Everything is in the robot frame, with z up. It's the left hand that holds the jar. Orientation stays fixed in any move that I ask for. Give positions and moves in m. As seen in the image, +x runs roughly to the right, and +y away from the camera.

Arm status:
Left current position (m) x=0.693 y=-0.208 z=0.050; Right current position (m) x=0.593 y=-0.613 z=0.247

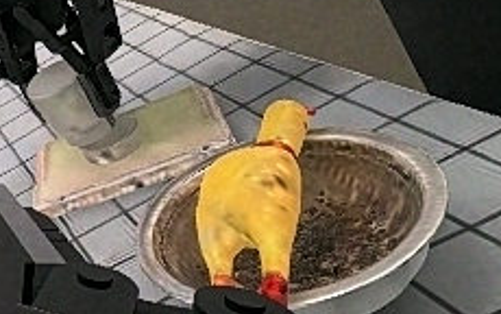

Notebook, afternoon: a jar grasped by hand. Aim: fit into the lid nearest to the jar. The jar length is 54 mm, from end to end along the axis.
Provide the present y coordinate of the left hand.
-0.208
